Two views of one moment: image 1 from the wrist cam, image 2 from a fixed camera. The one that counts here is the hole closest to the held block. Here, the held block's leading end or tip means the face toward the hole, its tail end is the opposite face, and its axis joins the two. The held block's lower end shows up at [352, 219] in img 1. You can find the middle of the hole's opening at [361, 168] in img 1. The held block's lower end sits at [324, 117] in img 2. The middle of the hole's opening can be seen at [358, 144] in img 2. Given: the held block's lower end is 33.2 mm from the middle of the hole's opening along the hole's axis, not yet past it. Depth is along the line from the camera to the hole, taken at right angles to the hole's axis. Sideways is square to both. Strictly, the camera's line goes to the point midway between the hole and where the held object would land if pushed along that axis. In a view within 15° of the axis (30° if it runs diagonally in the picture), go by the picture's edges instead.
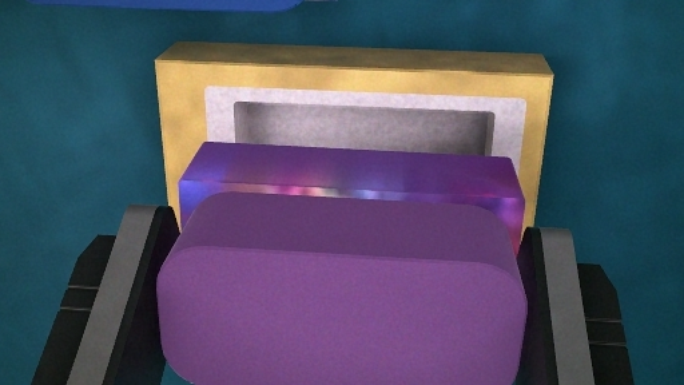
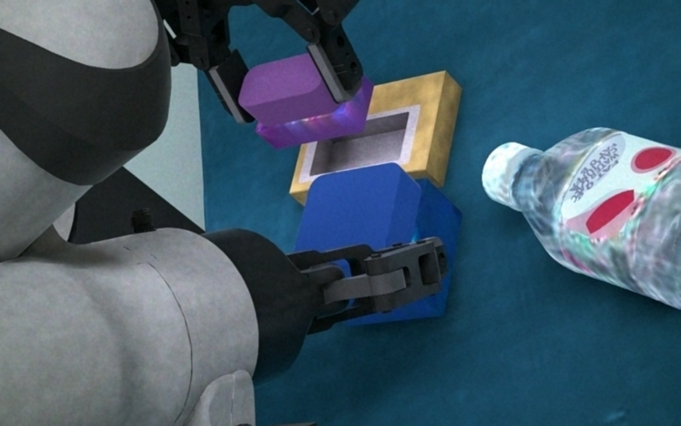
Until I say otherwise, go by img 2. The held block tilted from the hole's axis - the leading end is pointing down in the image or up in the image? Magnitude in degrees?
Up, 1°
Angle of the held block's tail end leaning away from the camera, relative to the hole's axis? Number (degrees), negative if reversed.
+1
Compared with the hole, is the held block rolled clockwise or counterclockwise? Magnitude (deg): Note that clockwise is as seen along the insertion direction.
Clockwise, 1°
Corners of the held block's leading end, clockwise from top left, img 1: [200, 141], [513, 157], [495, 293], [208, 275]
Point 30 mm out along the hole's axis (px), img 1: [351, 224]
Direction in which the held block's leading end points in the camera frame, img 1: [0.07, -0.42, 0.91]
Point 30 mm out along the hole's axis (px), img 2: [329, 116]
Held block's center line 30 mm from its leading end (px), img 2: [292, 87]
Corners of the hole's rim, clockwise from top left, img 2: [320, 129], [409, 111], [399, 159], [308, 176]
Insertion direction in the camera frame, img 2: [0.56, 0.49, 0.67]
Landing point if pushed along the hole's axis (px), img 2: [357, 148]
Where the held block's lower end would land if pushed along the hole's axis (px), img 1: [363, 158]
